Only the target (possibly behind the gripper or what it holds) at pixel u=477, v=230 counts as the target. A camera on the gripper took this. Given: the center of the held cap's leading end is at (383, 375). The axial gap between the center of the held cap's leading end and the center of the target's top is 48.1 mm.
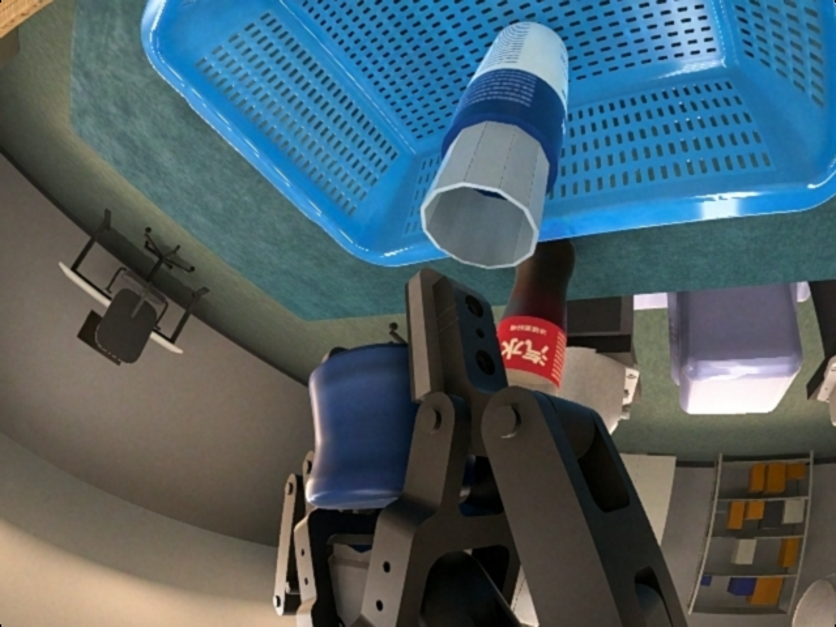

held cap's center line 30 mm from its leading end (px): (393, 472)
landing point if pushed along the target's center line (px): (431, 254)
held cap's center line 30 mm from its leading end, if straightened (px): (347, 467)
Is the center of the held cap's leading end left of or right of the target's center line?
left
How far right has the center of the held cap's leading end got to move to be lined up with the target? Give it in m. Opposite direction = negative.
0.012
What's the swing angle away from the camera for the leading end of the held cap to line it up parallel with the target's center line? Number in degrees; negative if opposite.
-9.8
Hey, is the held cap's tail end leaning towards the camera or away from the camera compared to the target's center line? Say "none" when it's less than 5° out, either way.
towards
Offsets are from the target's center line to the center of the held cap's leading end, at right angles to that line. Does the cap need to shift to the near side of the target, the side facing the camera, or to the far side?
near
